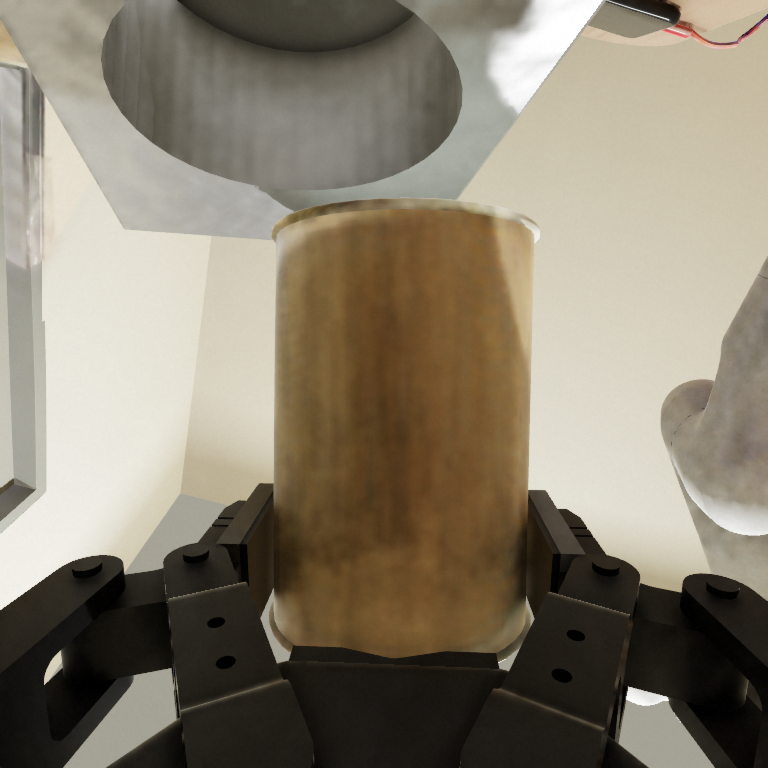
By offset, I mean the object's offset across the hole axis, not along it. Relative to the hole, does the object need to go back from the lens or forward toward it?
Forward toward the lens, 31.6 mm.
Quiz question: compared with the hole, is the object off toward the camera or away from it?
Away from it
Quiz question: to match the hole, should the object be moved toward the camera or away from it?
Toward it
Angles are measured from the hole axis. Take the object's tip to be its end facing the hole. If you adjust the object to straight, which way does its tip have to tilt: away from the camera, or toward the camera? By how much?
Away from the camera, 10 degrees
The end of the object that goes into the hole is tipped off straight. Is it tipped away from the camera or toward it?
toward
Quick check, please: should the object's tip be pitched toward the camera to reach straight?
No
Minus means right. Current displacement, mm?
-25.1 mm
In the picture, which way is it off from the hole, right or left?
right
